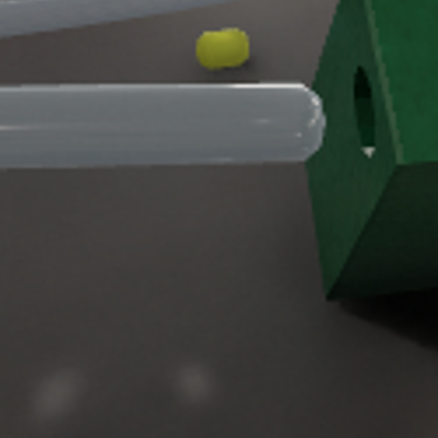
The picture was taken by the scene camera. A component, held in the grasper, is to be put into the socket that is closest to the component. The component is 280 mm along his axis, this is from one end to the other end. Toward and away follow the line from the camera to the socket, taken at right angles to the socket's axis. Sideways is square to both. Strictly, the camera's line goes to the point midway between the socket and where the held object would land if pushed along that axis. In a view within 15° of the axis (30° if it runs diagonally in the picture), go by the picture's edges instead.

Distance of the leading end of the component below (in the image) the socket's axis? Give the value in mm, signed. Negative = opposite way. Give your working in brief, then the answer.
Leading end at [324, 121], socket at [364, 110]
Gap along the axis ≈ 3.8 mm
Pushed straight in, it lands at [363, 117]
Its miss has a component of 7.5 px toward the bottom of the picture
Scale that way ≈ 11.19 px/mm
Offset = 7.5 / 11.19 = 0.7 mm
Final answer: 0.7
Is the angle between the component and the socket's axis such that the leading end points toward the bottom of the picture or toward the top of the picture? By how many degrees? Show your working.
Leading end at [324, 121]
20 mm back along its center line: [110, 125]
If it were straight, that would be at [110, 141]
The difference has a component of 15.5 px toward the top of the picture
At about 11.67 px/mm, that's 15.5 / 11.67 = 1.3 mm
Its tail end leans asin(1.3 / 20) = 4° that way, so its leading end points toward the bottom of the picture
Final answer: down, 4°
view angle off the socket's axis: 77°
